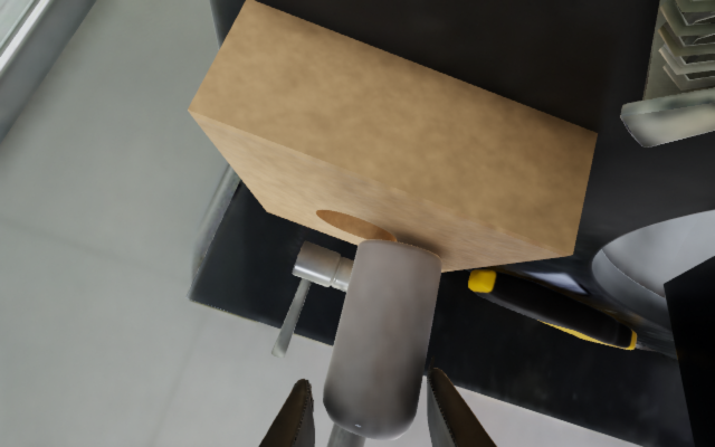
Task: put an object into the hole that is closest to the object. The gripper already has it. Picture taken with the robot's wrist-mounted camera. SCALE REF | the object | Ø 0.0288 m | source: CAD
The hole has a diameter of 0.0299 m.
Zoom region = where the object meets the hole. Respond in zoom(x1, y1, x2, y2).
zoom(230, 117, 560, 447)
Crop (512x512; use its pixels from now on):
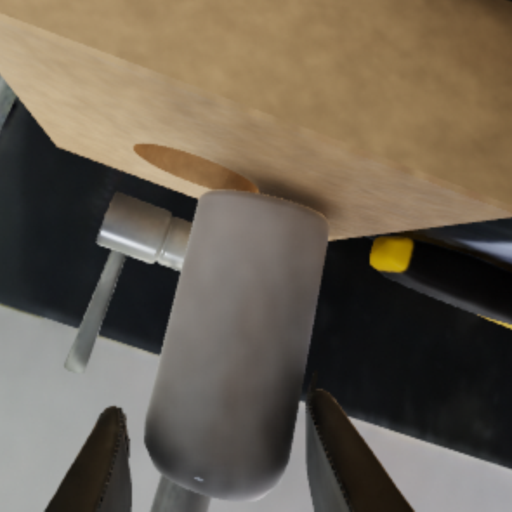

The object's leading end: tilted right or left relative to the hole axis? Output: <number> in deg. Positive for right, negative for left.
-6.0

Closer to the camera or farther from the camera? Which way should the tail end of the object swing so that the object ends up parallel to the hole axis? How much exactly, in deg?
farther, 1.2°

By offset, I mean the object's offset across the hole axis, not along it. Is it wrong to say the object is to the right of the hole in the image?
No

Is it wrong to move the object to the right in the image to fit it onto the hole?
Yes
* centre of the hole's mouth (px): [195, 171]
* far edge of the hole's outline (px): [195, 183]
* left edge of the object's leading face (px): [201, 191]
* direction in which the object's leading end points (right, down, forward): [0.24, -0.94, 0.24]
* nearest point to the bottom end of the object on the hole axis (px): [191, 182]
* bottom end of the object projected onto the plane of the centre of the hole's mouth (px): [268, 195]
